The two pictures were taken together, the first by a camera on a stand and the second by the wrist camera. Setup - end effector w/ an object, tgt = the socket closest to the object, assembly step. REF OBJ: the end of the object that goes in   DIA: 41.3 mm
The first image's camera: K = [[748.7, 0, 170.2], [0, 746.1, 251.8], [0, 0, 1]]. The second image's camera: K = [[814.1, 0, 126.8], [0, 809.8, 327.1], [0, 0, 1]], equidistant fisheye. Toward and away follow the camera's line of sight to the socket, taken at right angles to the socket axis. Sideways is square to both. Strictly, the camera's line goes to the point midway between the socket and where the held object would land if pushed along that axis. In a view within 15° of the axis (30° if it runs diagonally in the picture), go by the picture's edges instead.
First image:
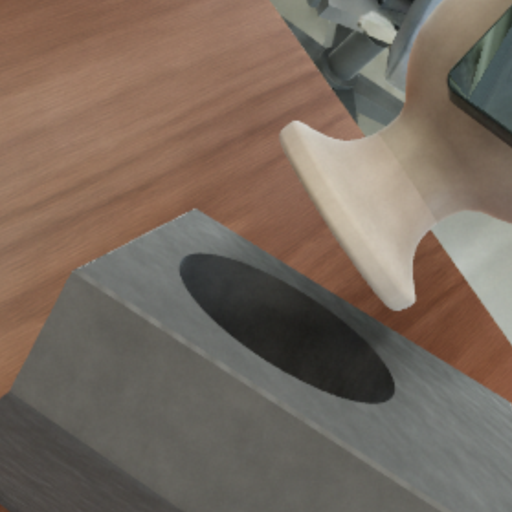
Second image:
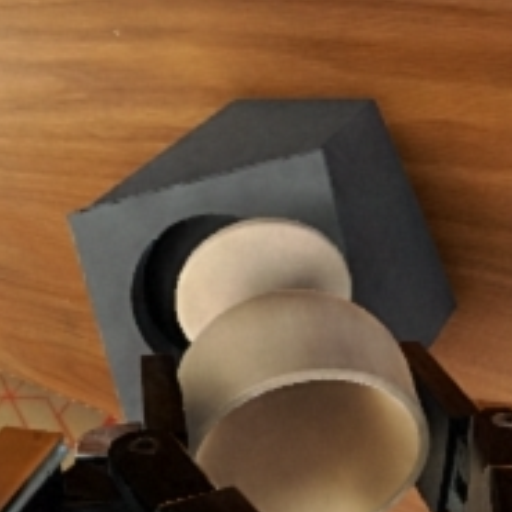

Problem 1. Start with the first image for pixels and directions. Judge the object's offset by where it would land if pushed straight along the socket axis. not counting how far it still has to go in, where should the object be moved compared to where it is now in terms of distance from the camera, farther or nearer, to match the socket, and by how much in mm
nearer, 13 mm
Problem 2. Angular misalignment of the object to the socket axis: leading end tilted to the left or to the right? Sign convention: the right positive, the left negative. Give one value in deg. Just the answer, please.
-25.6
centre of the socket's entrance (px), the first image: (287, 321)
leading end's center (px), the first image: (335, 221)
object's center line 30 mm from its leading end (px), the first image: (479, 132)
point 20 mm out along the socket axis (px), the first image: (346, 229)
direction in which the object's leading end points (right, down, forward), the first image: [-0.80, 0.53, 0.28]
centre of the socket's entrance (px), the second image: (215, 298)
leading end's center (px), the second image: (262, 291)
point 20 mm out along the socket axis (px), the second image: (208, 314)
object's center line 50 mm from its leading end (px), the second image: (301, 439)
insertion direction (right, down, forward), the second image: [0.18, -0.22, 0.96]
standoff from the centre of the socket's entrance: 18 mm
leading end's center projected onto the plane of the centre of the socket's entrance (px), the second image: (264, 278)
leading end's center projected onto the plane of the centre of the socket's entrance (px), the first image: (287, 297)
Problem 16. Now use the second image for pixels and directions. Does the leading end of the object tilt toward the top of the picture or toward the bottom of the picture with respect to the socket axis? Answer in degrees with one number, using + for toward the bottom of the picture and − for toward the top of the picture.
-23.5
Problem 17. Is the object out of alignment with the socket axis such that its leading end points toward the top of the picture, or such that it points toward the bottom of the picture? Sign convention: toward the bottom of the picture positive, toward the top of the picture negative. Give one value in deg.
-23.5
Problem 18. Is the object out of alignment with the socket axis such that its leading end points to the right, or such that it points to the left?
left
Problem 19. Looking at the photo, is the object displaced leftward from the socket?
No
